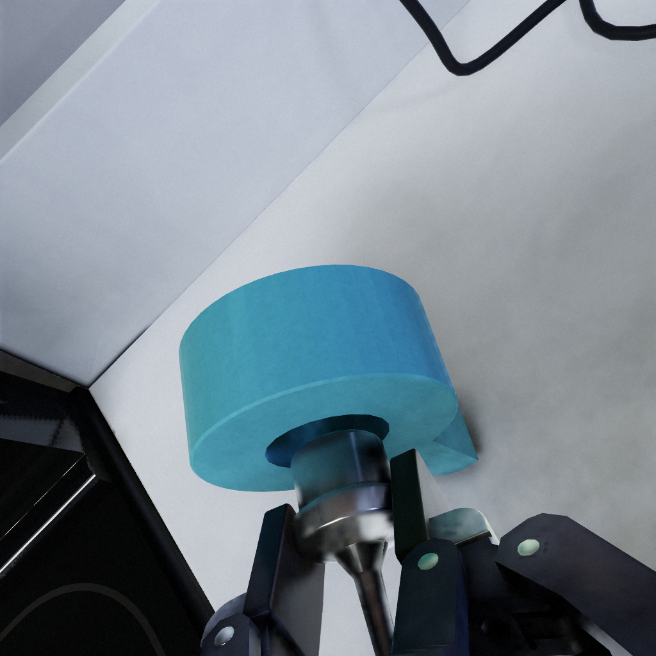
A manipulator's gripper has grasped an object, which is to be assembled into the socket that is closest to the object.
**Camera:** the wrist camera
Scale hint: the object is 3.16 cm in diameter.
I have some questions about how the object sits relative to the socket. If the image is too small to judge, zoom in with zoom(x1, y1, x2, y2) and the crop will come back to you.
zoom(110, 286, 480, 656)
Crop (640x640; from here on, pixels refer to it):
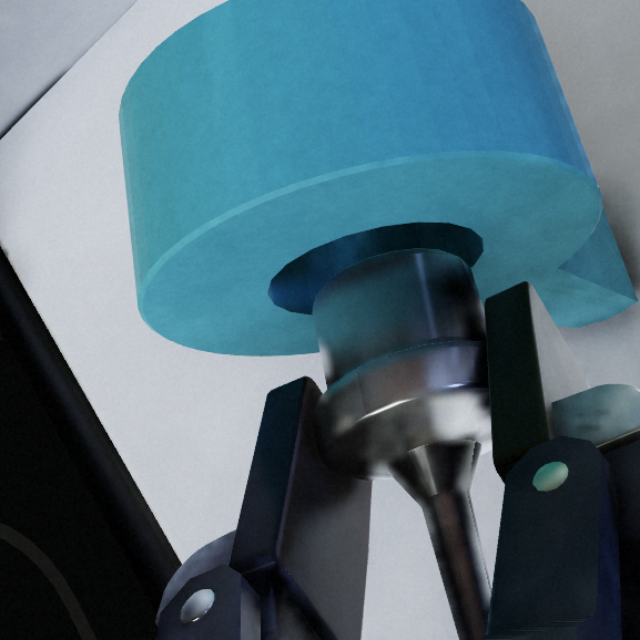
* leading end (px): (391, 288)
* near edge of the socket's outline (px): (366, 229)
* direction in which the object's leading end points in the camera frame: [-0.22, -0.75, 0.62]
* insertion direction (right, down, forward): [-0.22, -0.83, 0.52]
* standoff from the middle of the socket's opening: 2.3 mm
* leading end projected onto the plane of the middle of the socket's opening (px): (388, 275)
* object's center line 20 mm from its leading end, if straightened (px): (421, 414)
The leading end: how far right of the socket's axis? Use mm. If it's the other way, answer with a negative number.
1.6
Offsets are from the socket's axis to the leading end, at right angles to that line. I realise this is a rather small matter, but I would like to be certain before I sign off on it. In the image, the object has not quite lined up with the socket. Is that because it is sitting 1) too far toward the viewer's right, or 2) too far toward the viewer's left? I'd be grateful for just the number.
1
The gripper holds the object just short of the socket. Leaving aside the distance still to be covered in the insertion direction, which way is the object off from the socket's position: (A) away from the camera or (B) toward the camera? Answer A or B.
A
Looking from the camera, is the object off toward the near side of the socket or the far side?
Far side
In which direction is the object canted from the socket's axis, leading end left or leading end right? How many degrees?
1° left
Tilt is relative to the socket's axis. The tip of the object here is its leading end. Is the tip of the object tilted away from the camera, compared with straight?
Yes
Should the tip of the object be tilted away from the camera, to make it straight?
No
